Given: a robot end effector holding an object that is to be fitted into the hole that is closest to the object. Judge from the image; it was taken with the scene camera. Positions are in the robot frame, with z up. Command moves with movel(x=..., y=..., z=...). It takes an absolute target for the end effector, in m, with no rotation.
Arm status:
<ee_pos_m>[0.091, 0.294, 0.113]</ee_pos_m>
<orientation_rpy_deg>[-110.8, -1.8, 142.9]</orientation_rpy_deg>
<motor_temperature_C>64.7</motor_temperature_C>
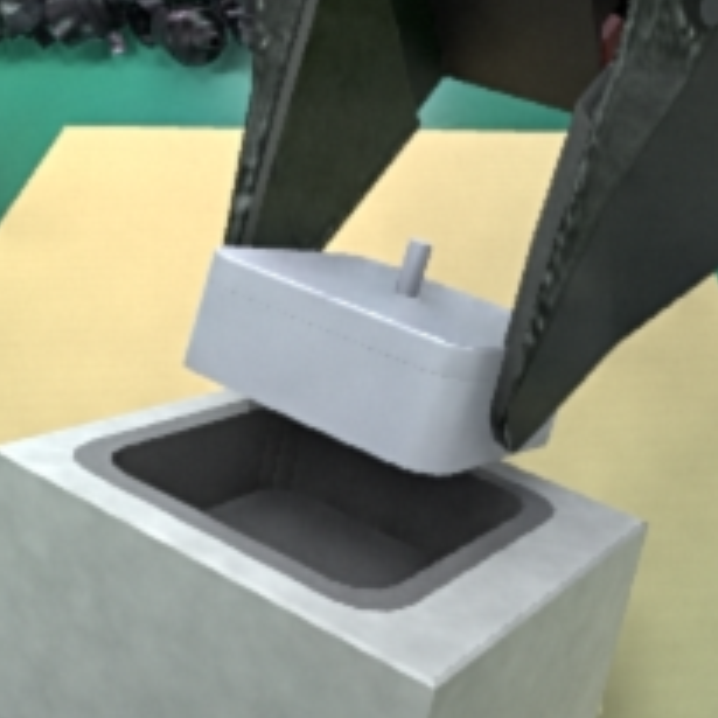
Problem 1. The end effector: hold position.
movel(x=0.091, y=0.294, z=0.113)

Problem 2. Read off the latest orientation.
[-110.8, -1.8, 142.9]
